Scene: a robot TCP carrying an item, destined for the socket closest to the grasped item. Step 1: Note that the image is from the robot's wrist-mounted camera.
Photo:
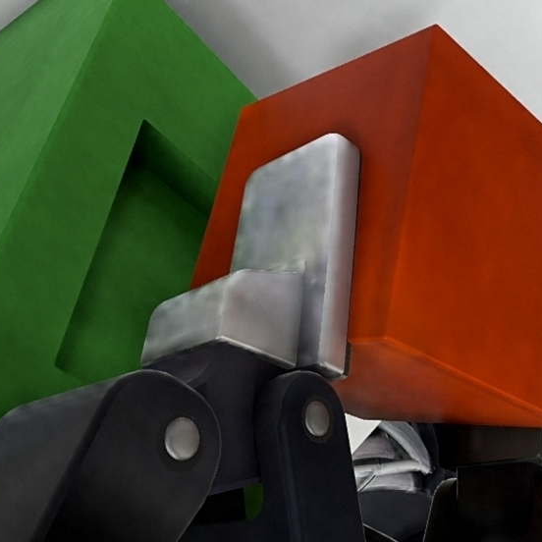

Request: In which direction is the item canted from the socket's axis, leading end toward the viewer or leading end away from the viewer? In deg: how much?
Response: Away, 15 degrees
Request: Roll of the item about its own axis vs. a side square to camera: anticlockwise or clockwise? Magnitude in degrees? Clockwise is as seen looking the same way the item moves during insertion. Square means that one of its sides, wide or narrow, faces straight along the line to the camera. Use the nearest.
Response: Clockwise, 29 degrees
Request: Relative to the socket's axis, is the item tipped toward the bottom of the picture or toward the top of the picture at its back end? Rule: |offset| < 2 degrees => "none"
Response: Down
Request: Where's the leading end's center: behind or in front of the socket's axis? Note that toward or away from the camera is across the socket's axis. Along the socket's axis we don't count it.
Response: Behind
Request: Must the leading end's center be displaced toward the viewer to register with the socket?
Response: Yes
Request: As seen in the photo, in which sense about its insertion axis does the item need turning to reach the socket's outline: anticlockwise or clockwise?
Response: clockwise
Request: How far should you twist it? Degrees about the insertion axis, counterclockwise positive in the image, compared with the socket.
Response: -8
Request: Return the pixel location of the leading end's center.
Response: [303, 268]
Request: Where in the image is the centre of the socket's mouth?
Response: [207, 298]
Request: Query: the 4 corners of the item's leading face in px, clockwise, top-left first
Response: [240, 106], [398, 209], [363, 420], [169, 353]
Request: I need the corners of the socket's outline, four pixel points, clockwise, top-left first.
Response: [143, 117], [302, 257], [270, 479], [52, 366]
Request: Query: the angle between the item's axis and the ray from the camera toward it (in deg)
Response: 42 degrees
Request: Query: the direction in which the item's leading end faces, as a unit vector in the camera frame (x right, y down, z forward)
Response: [-0.72, 0.17, 0.67]
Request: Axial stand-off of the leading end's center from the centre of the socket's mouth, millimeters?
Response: 12.5 mm
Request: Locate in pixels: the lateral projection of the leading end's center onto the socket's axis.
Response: [256, 282]
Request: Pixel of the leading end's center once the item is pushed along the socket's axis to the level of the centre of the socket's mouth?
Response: [257, 283]
